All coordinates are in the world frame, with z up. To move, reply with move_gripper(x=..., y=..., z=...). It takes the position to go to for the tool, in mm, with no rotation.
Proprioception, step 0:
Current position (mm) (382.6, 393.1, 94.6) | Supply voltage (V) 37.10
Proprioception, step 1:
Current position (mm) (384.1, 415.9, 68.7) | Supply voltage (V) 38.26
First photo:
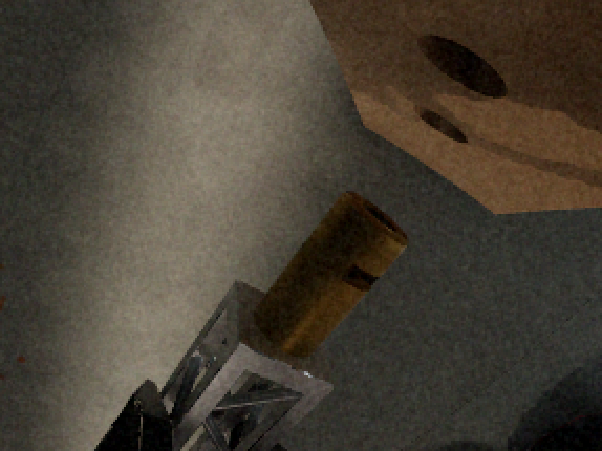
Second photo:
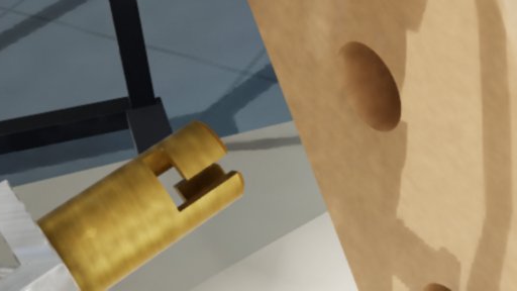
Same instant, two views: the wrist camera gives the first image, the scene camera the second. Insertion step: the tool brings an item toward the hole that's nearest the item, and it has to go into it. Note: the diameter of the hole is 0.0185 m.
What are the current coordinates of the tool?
(384.1, 415.9, 68.7)

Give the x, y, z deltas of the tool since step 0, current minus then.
(1.5, 22.8, -25.9)

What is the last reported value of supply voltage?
38.26 V

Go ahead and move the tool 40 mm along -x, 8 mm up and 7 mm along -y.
move_gripper(x=344.1, y=408.9, z=76.7)
